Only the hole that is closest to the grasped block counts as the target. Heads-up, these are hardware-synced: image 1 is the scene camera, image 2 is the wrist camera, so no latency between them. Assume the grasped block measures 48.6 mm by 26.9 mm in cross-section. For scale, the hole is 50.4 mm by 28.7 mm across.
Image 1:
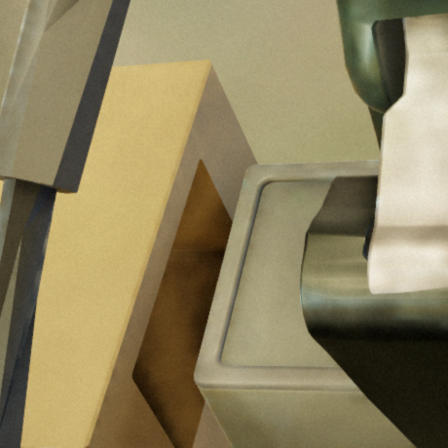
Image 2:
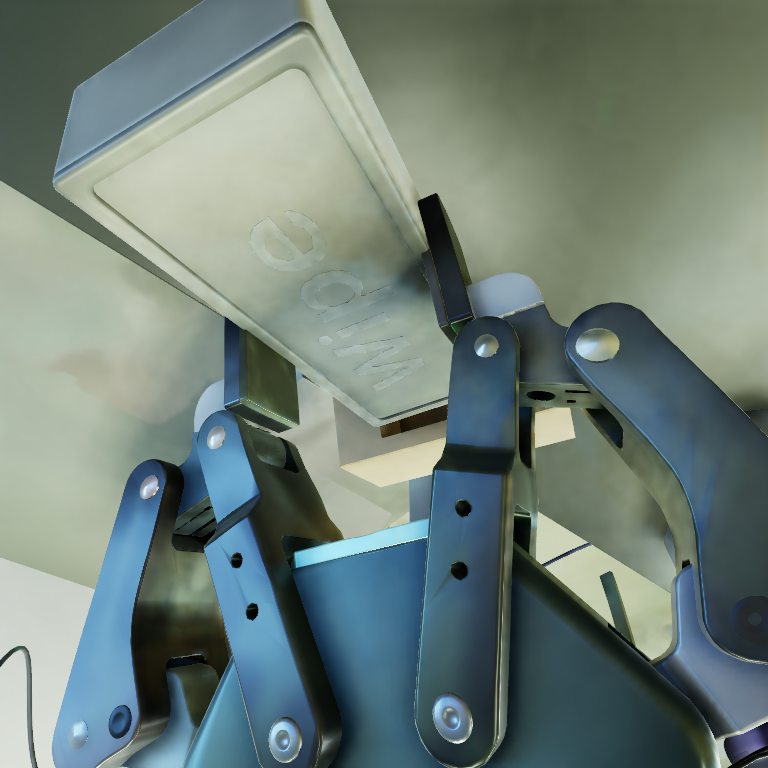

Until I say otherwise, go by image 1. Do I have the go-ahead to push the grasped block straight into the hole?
Yes. It's lined up and straight, so guide it straight in.
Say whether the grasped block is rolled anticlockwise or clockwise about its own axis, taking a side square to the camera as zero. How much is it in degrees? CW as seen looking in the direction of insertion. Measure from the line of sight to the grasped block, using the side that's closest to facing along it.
clockwise, 35°
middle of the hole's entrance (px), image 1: (193, 309)
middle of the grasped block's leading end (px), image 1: (241, 311)
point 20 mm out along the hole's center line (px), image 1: (294, 309)
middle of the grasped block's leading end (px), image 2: (428, 376)
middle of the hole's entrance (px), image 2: (435, 386)
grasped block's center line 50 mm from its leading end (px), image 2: (371, 307)
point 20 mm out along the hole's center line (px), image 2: (419, 366)
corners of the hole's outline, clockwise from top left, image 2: (371, 373), (490, 334), (509, 401), (381, 438)
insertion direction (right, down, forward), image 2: [0.38, 0.37, 0.85]
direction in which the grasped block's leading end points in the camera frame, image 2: [0.40, 0.38, 0.83]
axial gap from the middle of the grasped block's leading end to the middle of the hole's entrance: 9 mm
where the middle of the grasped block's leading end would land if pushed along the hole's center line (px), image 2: (435, 385)
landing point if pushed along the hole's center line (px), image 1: (194, 311)
